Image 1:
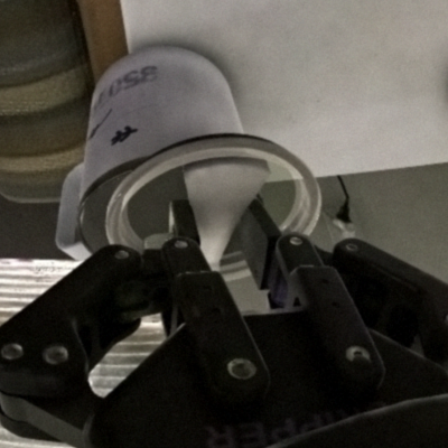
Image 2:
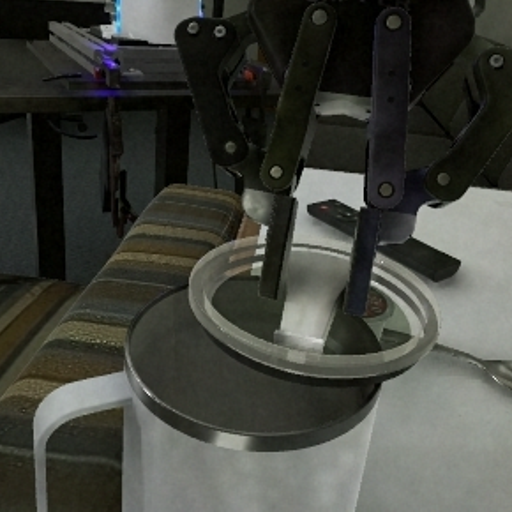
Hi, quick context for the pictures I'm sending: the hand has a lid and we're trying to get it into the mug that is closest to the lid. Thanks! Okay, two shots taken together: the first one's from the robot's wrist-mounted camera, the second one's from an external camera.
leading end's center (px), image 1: (212,209)
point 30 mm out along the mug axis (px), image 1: (175,288)
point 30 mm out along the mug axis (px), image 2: (264,261)
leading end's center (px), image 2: (309,312)
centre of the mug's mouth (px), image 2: (255,338)
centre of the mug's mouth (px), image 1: (171,231)
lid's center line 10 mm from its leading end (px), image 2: (313,288)
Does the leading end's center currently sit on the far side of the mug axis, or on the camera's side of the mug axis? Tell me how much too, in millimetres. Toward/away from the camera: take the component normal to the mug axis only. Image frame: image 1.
camera's side, 16.0 mm
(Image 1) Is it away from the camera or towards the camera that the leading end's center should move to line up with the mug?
away
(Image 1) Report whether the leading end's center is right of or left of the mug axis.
right
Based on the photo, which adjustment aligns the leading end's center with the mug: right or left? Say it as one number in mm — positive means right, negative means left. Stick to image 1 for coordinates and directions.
-19.1
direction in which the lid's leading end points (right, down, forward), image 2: [-0.09, 0.93, 0.34]
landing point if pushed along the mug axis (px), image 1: (211,204)
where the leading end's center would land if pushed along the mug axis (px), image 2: (308,318)
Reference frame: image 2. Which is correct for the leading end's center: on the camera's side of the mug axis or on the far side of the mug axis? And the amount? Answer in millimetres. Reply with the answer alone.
far side, 17.5 mm
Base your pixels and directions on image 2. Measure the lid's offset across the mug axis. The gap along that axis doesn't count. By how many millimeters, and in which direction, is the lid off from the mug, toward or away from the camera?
17.5 mm away from the camera
